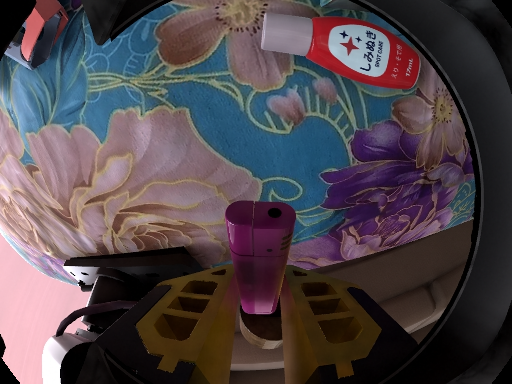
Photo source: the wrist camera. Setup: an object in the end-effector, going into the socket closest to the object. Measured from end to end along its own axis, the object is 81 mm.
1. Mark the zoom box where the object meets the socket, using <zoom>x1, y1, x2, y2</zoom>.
<zoom>190, 200, 330, 340</zoom>
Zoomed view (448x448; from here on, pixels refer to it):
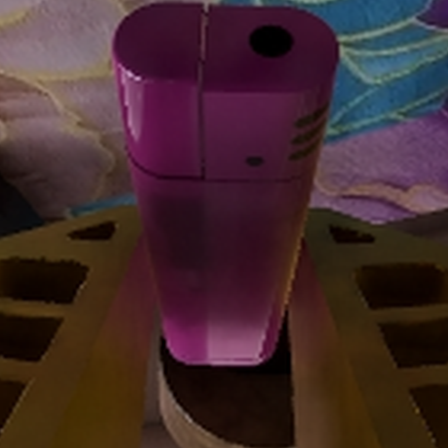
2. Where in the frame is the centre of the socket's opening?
(267, 348)
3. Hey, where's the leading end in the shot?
(221, 340)
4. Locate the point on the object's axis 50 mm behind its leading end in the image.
(222, 213)
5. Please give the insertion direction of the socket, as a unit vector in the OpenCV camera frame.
[-0.06, 0.78, 0.62]
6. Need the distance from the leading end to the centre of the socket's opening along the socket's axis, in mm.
9.9 mm
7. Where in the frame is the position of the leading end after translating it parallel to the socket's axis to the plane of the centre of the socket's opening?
(217, 357)
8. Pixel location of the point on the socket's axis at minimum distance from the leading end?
(274, 331)
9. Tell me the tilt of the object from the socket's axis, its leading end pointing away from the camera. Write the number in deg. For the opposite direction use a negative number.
+3.3
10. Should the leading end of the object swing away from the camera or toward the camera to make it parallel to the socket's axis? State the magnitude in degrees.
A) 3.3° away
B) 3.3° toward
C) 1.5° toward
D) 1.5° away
B
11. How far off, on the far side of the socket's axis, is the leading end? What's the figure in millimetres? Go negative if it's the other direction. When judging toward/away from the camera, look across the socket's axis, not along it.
-4.7
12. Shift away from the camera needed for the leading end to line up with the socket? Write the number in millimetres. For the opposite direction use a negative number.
+4.7
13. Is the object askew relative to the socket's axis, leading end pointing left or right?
Right
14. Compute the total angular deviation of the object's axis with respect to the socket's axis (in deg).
4.4°
